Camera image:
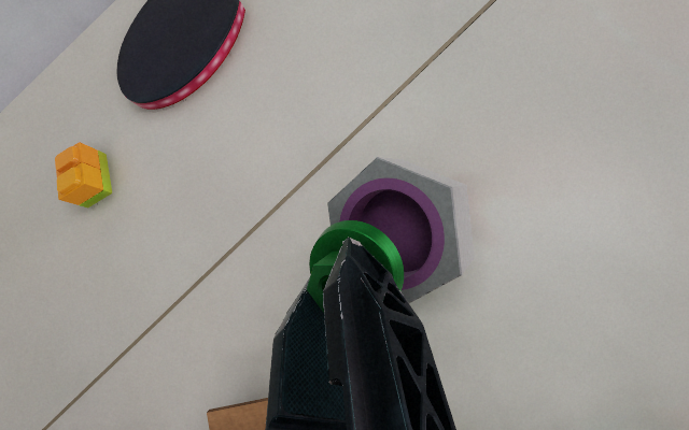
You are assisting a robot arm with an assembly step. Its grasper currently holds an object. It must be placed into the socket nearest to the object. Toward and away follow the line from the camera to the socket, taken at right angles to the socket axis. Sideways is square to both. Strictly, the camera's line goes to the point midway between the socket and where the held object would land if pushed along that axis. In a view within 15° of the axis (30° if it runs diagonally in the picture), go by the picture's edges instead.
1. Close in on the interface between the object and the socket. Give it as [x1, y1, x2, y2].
[290, 150, 520, 380]
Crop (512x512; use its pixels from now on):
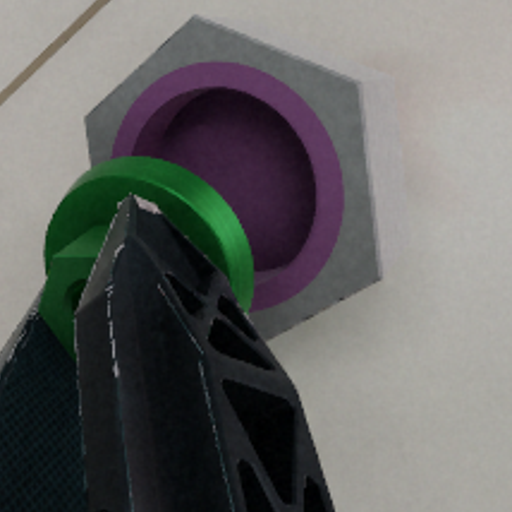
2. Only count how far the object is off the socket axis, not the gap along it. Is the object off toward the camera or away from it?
away
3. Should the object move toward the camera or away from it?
toward
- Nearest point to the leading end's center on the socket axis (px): (168, 208)
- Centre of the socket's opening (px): (214, 189)
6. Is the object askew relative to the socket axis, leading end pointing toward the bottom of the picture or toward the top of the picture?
Up
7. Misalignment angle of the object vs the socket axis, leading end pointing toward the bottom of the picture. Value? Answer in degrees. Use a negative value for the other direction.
-8.7
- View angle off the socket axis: 26.7°
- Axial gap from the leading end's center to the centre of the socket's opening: 0.021 m
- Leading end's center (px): (148, 261)
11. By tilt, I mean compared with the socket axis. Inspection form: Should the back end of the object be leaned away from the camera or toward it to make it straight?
The back end should be leaned 2.7° away from the camera.
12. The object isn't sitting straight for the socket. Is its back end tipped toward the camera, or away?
Toward
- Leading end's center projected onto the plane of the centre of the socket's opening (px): (195, 235)
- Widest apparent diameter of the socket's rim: 205 px
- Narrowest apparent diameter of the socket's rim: 183 px
